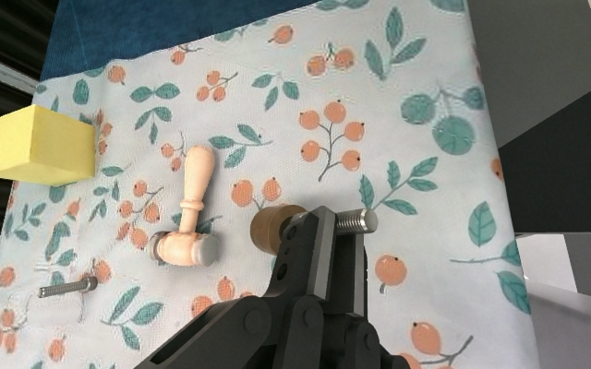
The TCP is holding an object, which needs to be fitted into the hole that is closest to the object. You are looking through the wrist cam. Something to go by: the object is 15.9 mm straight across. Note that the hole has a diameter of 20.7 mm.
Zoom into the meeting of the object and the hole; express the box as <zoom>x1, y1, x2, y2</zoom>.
<zoom>230, 140, 440, 350</zoom>
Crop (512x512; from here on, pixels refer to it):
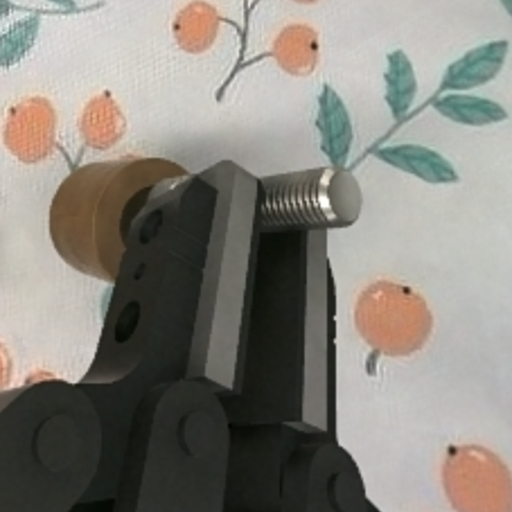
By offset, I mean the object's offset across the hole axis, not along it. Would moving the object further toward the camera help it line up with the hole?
No
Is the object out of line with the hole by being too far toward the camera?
Yes
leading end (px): (172, 214)
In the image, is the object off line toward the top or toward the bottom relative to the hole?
Toward the top
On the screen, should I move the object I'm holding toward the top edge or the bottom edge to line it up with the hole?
bottom
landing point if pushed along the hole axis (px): (126, 209)
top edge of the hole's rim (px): (159, 185)
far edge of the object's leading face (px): (201, 217)
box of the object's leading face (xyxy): [141, 178, 201, 250]
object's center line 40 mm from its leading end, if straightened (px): (294, 226)
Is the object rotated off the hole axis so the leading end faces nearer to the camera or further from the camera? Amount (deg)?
nearer, 2°
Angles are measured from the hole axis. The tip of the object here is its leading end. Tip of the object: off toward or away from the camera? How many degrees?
Toward, 2°
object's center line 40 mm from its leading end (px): (300, 200)
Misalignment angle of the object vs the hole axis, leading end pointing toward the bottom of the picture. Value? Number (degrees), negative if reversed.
6
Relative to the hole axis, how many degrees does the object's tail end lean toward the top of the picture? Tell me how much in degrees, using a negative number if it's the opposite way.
6
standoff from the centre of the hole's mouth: 23.9 mm
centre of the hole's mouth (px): (155, 225)
